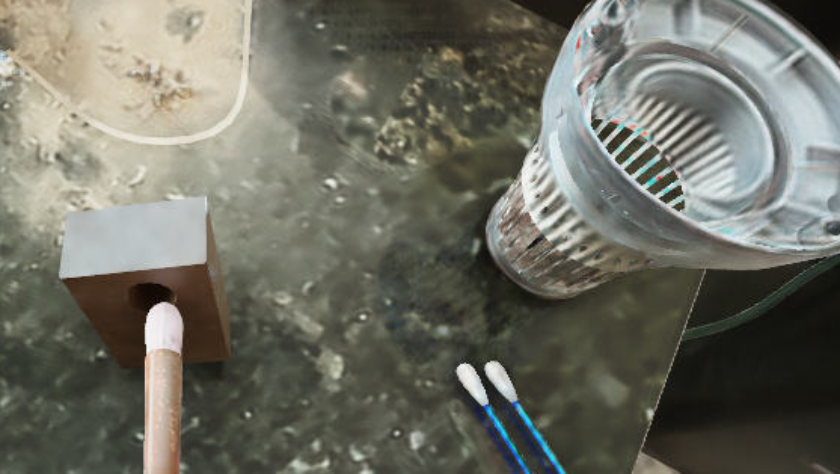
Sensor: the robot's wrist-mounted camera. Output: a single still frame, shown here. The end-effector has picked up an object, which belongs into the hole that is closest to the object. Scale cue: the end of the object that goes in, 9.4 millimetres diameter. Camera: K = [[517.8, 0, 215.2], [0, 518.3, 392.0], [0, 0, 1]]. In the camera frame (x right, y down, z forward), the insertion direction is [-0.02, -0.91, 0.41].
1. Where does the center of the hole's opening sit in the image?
[150, 298]

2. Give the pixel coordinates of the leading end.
[164, 304]

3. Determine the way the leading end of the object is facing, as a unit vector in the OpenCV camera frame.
[-0.03, -0.90, 0.43]

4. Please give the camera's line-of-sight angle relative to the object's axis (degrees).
55°

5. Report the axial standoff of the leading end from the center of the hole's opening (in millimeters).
3.2 mm

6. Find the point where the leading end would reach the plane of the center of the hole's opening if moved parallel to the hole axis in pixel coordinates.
[165, 294]

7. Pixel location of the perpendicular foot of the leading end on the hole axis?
[150, 308]

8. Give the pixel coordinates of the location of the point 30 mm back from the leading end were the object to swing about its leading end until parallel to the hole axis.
[161, 412]

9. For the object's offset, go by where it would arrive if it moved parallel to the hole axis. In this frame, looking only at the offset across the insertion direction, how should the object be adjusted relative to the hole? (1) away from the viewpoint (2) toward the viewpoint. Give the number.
1

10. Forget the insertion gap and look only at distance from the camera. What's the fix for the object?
Move it away from the camera.

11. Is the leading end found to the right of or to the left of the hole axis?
right

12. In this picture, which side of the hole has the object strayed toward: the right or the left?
It has strayed toward the right.
